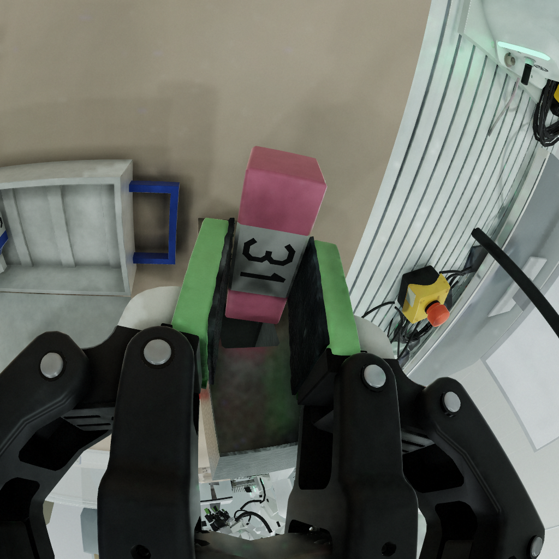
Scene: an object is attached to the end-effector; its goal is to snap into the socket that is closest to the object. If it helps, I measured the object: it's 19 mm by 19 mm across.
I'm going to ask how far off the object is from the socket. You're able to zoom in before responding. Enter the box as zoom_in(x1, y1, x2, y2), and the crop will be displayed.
zoom_in(130, 70, 430, 370)
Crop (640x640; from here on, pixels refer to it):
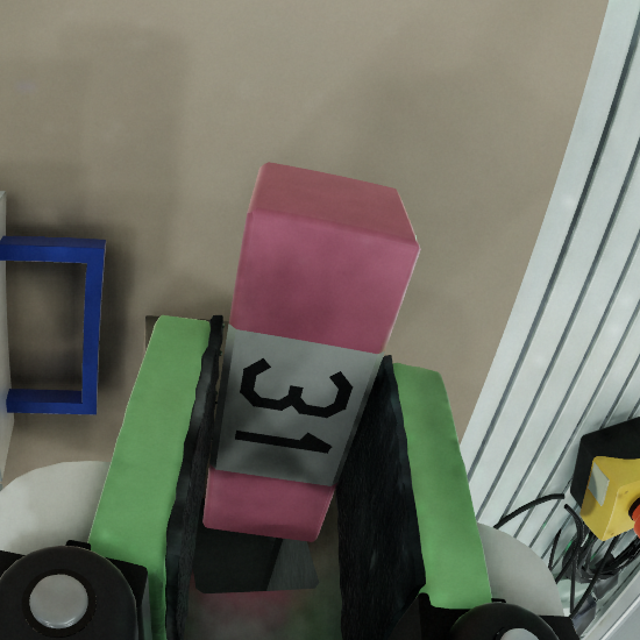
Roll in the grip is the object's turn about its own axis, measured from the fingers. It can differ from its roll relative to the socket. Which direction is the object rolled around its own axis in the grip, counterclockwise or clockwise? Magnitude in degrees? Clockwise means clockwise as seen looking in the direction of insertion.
0°
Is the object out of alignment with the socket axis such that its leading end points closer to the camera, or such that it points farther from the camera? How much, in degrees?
Farther, 5°
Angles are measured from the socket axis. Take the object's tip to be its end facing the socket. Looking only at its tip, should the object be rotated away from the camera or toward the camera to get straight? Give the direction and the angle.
Toward the camera, 5°
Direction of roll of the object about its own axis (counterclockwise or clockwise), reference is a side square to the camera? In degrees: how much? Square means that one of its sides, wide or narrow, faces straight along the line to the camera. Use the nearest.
Counterclockwise, 7°
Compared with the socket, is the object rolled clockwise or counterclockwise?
Clockwise
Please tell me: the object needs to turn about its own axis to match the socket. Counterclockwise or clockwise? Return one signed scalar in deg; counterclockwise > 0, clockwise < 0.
+13
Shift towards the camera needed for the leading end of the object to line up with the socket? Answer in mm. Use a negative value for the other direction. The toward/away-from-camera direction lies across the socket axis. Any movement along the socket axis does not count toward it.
+8.7
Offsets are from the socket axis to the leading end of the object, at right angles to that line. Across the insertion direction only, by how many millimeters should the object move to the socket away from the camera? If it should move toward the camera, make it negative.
-8.7 mm
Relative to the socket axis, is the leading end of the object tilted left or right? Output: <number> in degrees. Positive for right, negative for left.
+1
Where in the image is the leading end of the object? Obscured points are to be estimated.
(262,495)
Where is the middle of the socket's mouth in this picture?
(249,542)
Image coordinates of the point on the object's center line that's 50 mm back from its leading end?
(327,225)
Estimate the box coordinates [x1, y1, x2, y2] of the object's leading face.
[201, 448, 316, 546]
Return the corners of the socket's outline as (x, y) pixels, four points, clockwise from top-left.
(183,498), (293,498), (321,588), (196,593)
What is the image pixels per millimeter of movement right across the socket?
6.0
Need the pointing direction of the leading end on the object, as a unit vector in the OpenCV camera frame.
[-0.22, 0.70, 0.68]
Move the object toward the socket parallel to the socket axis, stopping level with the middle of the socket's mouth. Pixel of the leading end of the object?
(259,506)
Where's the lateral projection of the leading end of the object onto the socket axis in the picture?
(252,530)
